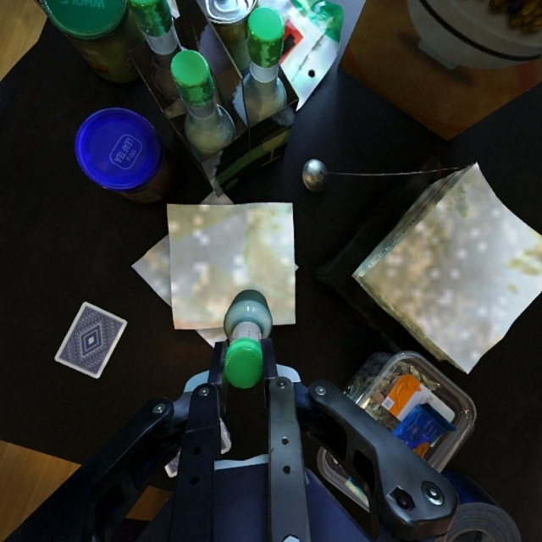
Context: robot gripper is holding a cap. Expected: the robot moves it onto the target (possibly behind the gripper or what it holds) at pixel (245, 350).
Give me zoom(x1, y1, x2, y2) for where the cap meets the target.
zoom(190, 300, 290, 400)
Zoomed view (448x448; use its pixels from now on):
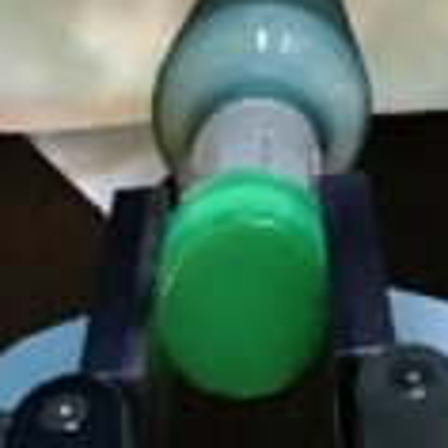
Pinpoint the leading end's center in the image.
(248, 249)
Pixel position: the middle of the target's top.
(249, 228)
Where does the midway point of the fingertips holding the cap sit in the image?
(245, 234)
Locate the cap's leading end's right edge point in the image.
(332, 255)
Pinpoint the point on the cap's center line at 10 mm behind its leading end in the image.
(246, 278)
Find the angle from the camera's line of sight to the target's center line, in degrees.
21°
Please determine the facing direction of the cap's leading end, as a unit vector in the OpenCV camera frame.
[-0.08, -0.03, 1.00]
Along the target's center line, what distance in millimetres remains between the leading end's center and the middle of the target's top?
2.0 mm
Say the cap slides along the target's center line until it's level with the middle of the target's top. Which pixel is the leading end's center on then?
(249, 244)
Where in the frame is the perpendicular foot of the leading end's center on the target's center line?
(248, 234)
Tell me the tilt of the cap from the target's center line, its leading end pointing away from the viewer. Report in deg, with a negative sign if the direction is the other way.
0
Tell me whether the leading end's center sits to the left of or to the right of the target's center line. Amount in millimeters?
right, 0.2 mm
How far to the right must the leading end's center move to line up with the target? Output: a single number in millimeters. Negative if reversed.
-0.2
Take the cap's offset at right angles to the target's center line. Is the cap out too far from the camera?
Yes
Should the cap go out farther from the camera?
No
